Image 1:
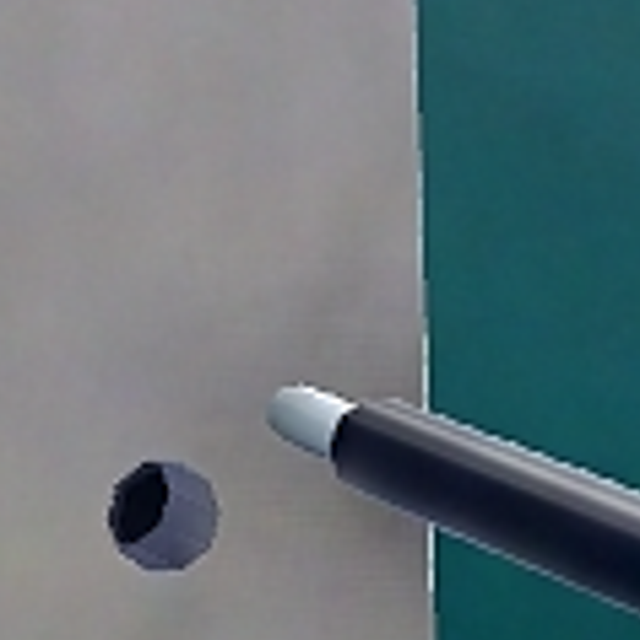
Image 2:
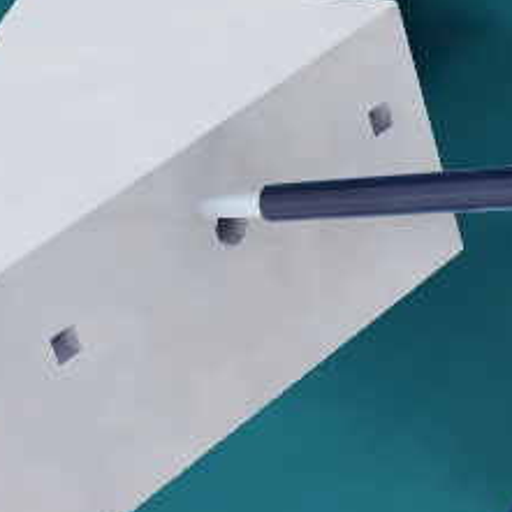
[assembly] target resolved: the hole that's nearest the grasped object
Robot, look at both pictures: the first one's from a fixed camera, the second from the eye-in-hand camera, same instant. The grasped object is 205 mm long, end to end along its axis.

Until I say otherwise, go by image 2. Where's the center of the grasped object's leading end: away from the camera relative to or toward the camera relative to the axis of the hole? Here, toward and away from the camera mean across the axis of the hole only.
toward
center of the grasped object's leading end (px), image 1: (292, 412)
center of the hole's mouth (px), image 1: (163, 516)
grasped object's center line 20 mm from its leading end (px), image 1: (468, 485)
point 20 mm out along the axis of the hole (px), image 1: (248, 555)
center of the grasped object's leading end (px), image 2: (207, 207)
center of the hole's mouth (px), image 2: (231, 225)
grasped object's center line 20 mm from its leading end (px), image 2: (341, 198)
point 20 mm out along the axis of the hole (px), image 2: (362, 252)
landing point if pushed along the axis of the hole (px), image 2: (191, 204)
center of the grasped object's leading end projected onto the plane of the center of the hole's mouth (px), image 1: (281, 408)
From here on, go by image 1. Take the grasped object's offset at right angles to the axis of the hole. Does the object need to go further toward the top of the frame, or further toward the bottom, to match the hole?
Further toward the bottom
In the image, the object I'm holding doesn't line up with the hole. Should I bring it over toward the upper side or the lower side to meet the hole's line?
lower
